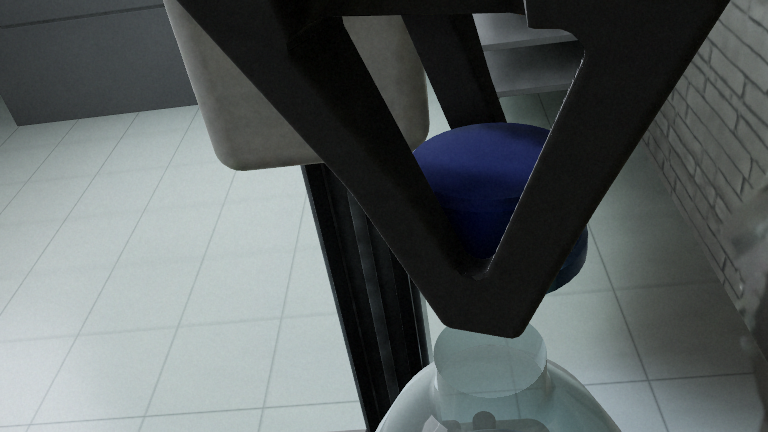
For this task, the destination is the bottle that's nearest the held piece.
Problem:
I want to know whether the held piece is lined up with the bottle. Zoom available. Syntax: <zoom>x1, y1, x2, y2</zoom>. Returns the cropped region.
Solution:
<zoom>300, 72, 660, 432</zoom>
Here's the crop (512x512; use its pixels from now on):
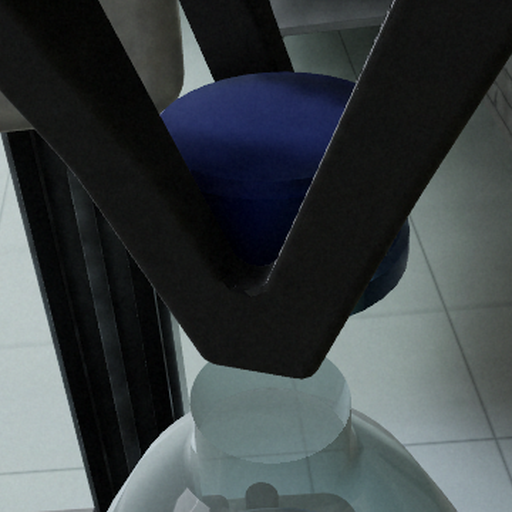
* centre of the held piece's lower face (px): [276, 247]
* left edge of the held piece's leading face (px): [151, 252]
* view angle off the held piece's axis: 55 deg
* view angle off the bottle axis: 41 deg
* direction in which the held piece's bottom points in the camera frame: [0.12, 0.84, 0.52]
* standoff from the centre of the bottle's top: 32.8 mm
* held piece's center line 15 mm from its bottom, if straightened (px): [272, 160]
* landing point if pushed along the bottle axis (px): [283, 403]
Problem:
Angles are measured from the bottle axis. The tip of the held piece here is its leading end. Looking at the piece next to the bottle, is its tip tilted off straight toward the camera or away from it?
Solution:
Its tip is tilted off toward the camera.
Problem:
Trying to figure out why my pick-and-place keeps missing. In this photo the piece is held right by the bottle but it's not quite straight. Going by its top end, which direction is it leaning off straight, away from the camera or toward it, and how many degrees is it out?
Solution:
Away from the camera, 5°
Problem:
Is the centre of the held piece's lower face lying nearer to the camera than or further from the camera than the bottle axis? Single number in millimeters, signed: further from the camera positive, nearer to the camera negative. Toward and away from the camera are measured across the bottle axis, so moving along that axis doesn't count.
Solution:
-1.3
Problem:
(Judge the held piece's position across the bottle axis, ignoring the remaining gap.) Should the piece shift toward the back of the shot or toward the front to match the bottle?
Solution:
Toward the back
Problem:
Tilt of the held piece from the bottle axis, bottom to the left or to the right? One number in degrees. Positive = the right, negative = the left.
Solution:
0
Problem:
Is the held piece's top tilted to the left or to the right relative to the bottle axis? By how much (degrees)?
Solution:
0 deg
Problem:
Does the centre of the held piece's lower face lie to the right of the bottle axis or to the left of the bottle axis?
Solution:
right
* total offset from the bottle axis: 2.7 mm
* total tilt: 5 deg
